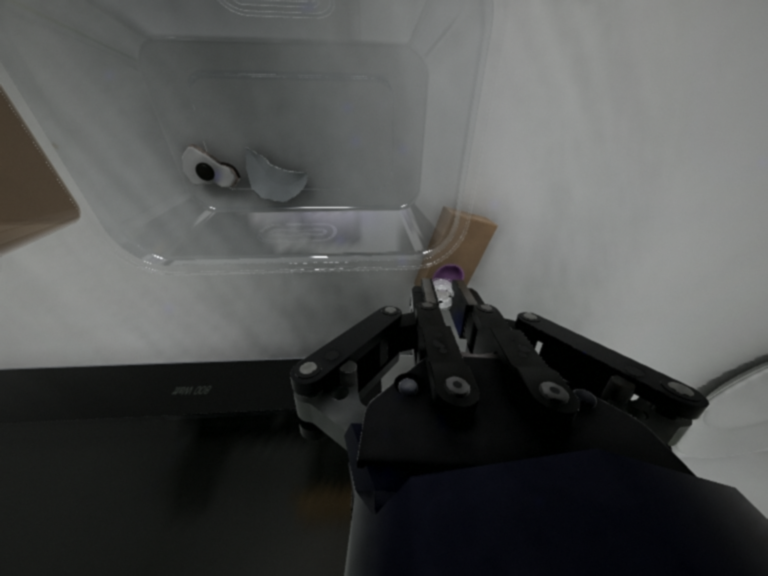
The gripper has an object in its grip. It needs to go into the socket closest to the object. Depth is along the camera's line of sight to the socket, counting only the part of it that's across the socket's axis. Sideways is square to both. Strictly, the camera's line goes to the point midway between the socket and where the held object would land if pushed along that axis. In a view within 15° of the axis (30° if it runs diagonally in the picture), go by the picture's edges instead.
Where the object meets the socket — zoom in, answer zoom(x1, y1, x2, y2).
zoom(370, 230, 470, 330)
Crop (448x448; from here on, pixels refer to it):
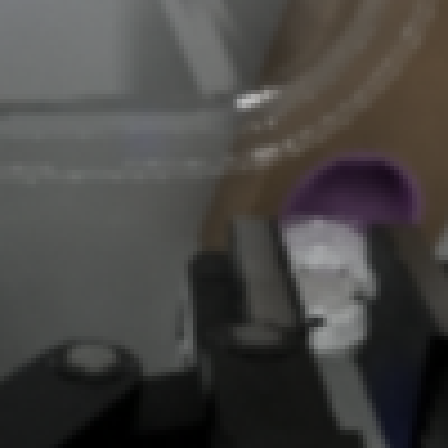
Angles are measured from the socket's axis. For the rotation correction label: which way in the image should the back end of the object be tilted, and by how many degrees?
Right, 12.3°
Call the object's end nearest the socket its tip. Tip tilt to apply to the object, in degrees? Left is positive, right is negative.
+12.3°
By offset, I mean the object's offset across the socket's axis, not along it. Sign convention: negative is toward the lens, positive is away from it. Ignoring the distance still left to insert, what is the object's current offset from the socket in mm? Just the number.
-6.3
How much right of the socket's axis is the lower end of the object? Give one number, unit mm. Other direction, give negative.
-7.6
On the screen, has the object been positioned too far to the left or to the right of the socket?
It has been positioned too far to the left.
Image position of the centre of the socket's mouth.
[350, 217]
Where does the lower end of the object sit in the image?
[318, 262]
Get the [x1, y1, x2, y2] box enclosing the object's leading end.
[253, 208, 384, 312]
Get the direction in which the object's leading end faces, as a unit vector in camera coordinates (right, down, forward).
[0.14, -0.58, 0.80]
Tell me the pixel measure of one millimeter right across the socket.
6.3
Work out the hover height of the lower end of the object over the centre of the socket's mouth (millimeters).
15.6
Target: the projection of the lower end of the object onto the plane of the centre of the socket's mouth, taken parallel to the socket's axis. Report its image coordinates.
[293, 211]
